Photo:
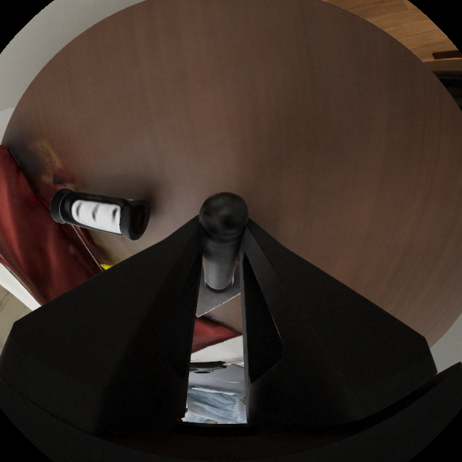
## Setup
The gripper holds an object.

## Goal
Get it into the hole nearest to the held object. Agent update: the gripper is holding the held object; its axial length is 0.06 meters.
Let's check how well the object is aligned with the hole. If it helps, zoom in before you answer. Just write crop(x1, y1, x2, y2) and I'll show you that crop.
crop(170, 210, 270, 310)
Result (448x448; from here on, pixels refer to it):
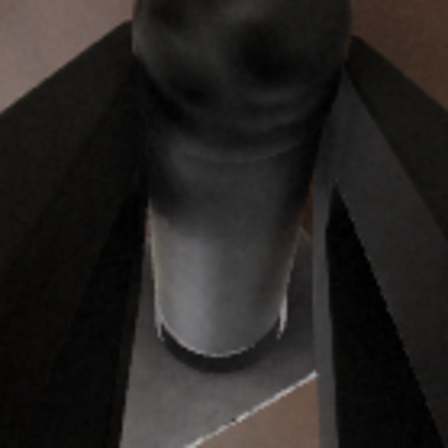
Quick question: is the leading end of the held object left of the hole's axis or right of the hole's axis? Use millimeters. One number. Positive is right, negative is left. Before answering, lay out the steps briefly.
Leading end at [216, 308], hole at [220, 310]
Gap along the axis ≈ 1.5 mm
Pushed straight in, it lands at [216, 310]
Its miss has a component of 4.0 px left
Scale that way ≈ 7.58 px/mm
Offset = 4.0 / 7.58 = 0.5 mm
Answer: -0.5
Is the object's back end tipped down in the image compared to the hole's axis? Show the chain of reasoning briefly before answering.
Leading end at [216, 308]
50 mm back along its center line: [233, 62]
If it were straight, that would be at [217, 206]
The difference has a component of 152.3 px up in the image
At about 11.82 px/mm, that's 152.3 / 11.82 = 12.9 mm
Its back end leans asin(12.9 / 50) = 15° that way, so its leading end points down in the image
Answer: no
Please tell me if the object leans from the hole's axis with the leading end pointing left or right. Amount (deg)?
left, 1°
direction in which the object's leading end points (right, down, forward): [-0.08, 0.61, 0.79]
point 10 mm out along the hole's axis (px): [221, 297]
